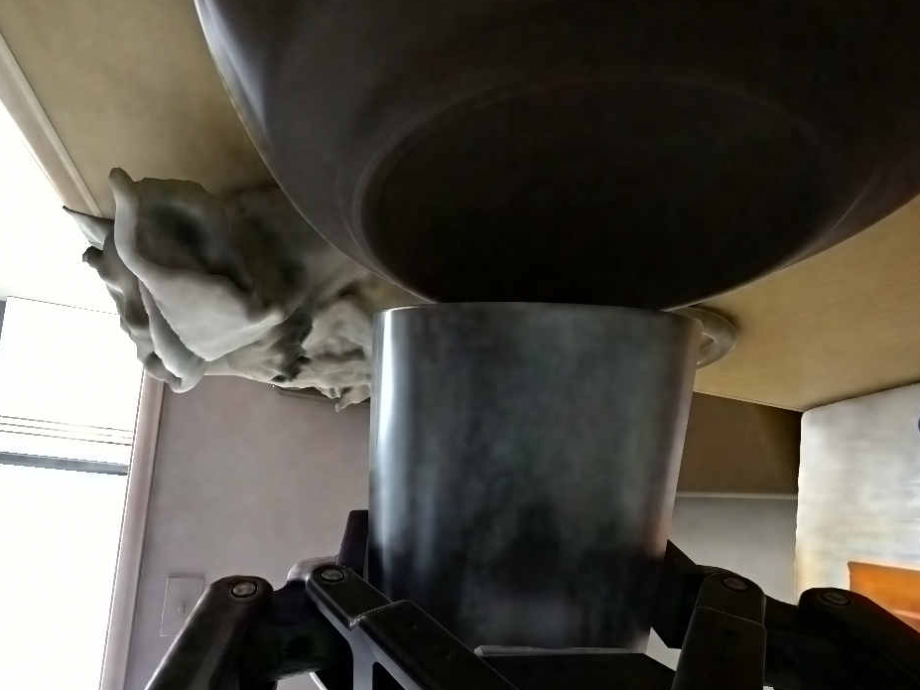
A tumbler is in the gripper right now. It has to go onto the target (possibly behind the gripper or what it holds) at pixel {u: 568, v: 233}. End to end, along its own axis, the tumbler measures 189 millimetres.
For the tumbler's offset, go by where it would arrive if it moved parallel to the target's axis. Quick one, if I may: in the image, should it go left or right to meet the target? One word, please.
right

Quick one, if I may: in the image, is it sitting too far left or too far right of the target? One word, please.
left

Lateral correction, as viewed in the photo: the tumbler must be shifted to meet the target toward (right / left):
Right

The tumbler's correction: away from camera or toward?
Toward the camera.

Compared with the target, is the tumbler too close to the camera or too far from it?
Too far

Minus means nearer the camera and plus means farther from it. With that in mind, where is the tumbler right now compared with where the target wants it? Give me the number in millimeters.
+11.9 mm

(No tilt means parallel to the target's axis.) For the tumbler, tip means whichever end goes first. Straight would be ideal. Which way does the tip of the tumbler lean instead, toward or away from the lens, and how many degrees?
Toward the lens, 15°
